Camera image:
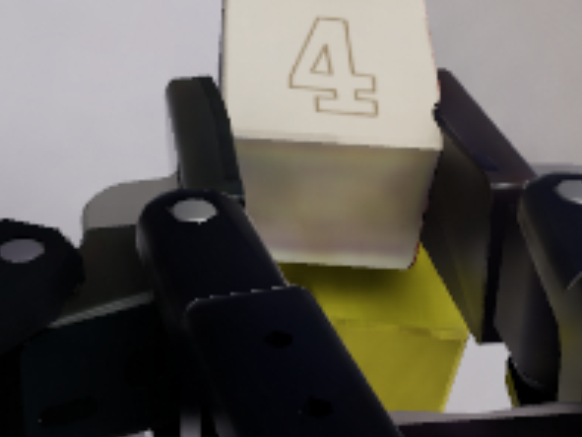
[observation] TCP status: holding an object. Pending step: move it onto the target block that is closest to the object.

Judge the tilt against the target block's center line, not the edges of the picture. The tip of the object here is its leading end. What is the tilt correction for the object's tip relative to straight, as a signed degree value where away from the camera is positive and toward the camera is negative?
-3°
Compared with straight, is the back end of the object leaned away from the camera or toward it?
Toward the camera
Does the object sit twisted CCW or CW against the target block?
It sits twisted 4° CCW.
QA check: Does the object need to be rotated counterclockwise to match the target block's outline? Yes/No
No
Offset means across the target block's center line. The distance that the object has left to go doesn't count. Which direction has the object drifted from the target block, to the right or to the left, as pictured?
It has drifted to the left.
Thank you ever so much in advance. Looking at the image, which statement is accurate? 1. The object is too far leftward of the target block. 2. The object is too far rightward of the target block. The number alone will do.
1
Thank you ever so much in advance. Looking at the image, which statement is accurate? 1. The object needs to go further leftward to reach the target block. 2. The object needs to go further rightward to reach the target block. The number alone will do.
2
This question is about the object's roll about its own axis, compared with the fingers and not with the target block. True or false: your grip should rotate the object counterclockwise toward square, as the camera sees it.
True
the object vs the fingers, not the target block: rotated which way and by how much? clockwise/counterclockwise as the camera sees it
clockwise, 7°
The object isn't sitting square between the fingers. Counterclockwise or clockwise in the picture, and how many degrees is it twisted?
Clockwise, 7°
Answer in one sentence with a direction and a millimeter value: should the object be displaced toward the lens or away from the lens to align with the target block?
It should be displaced 2.9 mm toward the lens.
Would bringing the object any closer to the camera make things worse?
No
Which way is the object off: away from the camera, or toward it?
away
